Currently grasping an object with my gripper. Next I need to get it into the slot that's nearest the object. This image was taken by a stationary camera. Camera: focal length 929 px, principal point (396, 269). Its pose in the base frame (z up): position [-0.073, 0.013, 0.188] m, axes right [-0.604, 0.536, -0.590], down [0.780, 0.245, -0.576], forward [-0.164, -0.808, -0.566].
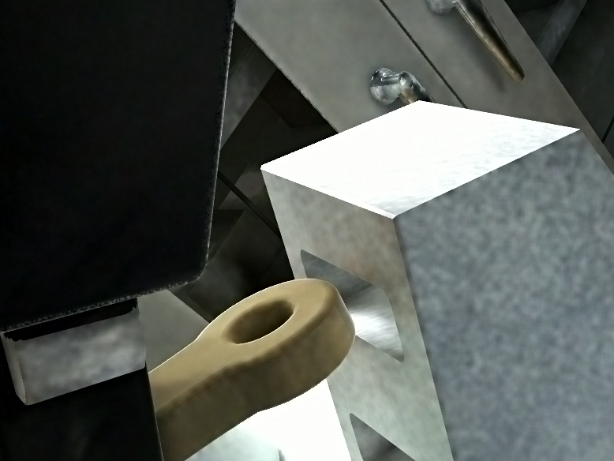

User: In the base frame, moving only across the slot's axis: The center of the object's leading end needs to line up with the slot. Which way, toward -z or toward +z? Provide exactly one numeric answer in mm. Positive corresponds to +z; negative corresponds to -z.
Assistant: -2.3
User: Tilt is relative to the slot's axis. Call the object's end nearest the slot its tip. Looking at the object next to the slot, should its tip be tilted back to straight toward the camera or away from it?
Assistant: Its tip should be tilted back away from the camera.
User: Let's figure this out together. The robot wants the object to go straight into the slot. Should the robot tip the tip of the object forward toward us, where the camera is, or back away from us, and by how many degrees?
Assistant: Back away from us, 3 degrees.
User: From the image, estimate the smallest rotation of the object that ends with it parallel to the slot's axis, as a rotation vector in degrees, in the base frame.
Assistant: [0, -8, -1]
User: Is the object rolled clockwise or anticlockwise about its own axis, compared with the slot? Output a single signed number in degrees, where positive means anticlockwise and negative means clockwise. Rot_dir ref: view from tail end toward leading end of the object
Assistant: +5
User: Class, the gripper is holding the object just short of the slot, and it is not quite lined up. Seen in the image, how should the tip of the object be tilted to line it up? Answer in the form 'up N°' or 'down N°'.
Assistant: down 7°
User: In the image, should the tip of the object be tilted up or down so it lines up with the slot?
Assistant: down
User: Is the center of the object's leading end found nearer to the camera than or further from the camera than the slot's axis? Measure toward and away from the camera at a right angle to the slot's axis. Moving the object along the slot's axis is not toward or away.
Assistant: nearer
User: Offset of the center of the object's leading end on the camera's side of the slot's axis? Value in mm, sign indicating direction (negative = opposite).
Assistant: +2.7
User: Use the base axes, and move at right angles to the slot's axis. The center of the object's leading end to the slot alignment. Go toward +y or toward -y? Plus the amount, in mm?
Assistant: -y, 1.7 mm
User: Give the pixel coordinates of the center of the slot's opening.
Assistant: (349, 302)
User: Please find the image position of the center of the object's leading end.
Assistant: (337, 299)
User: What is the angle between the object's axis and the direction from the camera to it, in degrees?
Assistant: 73 deg
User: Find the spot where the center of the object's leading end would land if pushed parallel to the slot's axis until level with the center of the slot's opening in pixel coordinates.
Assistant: (350, 292)
